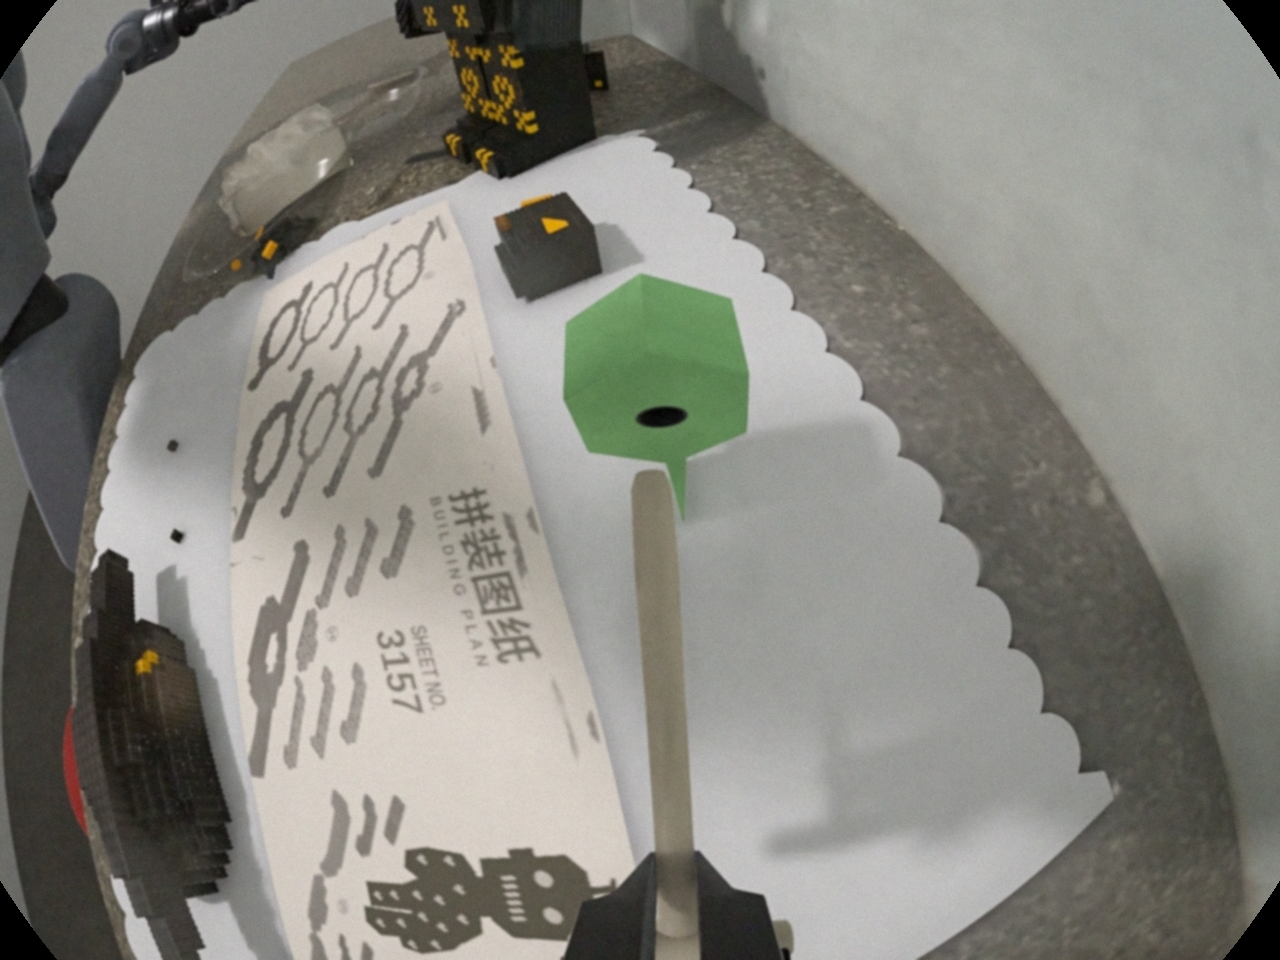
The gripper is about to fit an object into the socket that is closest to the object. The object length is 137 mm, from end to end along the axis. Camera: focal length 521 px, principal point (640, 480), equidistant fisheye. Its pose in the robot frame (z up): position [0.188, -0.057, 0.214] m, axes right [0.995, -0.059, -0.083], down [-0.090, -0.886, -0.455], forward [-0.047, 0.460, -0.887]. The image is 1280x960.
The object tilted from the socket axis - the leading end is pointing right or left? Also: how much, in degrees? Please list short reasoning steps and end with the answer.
Leading end at (649, 471)
50 mm back along its center line: (662, 647)
If it were straight, that would be at (663, 647)
The difference has a component of 1.0 px left
At about 4.0 px/mm, that's 1.0 / 4.0 = 0.2 mm
Its rear end leans asin(0.2 / 50) = 0° that way
=> 0 degrees
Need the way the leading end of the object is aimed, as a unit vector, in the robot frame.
[0.00, 1.00, 0.01]
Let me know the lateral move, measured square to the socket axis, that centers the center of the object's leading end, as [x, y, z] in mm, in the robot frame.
[4.8, 0.0, 3.5]
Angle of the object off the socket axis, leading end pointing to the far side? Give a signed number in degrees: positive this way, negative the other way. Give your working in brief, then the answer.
Leading end at (649, 471)
50 mm back along its center line: (662, 647)
If it were straight, that would be at (663, 647)
The difference has a component of 0.4 px to the far side
At about 0.61 px/mm, that's 0.4 / 0.61 = 0.7 mm
Its rear end leans asin(0.7 / 50) = 1° that way, so its leading end points to the near side
=> -1
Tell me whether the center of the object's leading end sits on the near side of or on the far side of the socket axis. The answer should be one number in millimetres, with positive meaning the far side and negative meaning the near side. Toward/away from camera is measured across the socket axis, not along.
3.6
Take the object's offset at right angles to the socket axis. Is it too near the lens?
No
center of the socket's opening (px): (661, 417)
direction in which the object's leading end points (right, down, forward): [-0.05, -0.89, 0.45]
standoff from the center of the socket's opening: 15.6 mm
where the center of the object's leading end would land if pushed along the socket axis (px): (646, 425)
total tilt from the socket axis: 1 degree
